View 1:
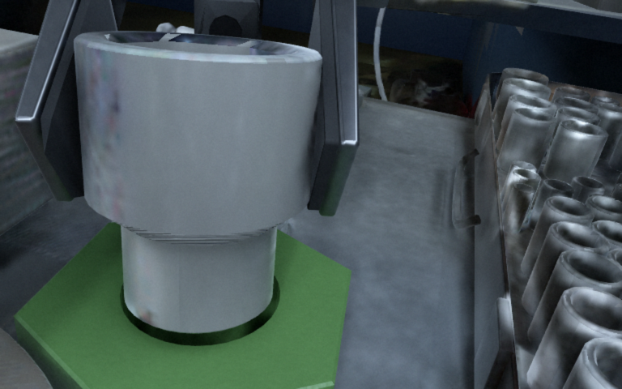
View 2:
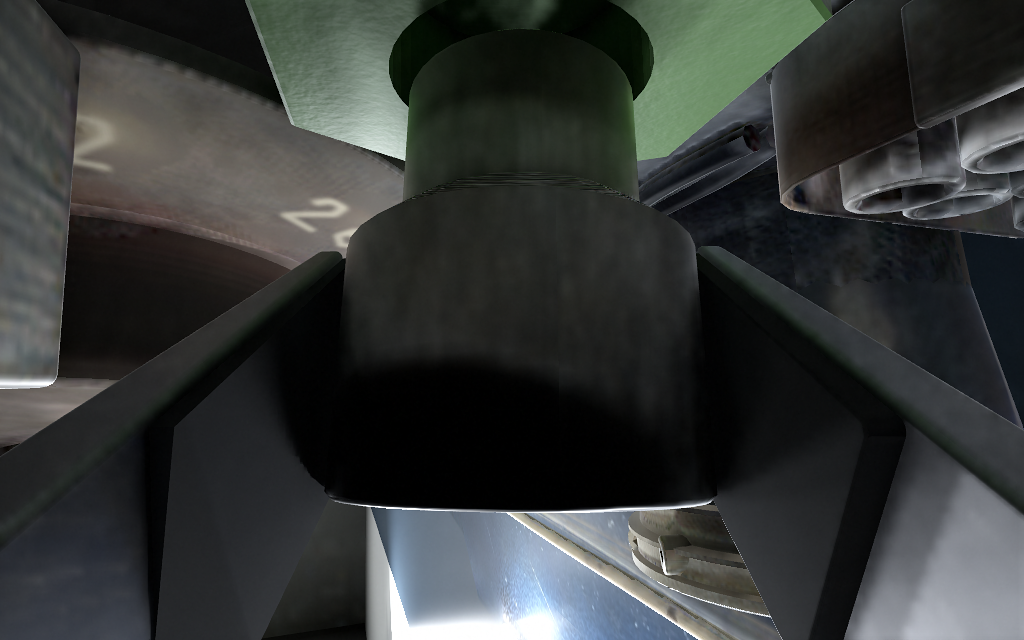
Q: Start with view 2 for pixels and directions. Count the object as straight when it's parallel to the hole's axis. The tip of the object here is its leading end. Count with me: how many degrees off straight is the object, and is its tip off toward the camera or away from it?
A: 8 degrees, away from the camera.
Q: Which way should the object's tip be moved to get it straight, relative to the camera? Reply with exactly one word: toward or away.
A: toward
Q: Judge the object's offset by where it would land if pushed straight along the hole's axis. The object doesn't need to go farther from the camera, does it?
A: No, it doesn't.
